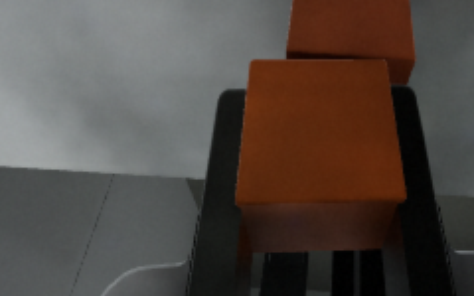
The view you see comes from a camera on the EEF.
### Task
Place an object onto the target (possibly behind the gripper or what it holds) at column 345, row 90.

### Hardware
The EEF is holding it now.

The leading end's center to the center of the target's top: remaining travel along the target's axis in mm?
2.6 mm
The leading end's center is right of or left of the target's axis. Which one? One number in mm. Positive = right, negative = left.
-6.0
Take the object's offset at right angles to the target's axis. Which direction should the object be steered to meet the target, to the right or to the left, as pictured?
It should be steered to the right.
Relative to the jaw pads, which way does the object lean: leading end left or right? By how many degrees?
0°
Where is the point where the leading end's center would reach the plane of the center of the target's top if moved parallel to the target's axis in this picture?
(317, 83)
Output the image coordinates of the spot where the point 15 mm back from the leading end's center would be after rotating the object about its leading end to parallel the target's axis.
(311, 167)
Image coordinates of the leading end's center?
(316, 94)
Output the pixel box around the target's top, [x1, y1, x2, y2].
[284, 50, 418, 122]
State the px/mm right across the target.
4.7
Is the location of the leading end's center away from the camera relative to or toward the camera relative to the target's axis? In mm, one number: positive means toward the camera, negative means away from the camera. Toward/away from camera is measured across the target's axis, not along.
2.4
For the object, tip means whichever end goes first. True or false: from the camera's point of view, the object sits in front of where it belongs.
True
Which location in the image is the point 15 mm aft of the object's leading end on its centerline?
(318, 166)
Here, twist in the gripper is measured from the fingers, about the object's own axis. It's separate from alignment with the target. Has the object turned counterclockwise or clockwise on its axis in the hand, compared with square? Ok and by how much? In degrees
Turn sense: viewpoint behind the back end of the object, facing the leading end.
1° clockwise
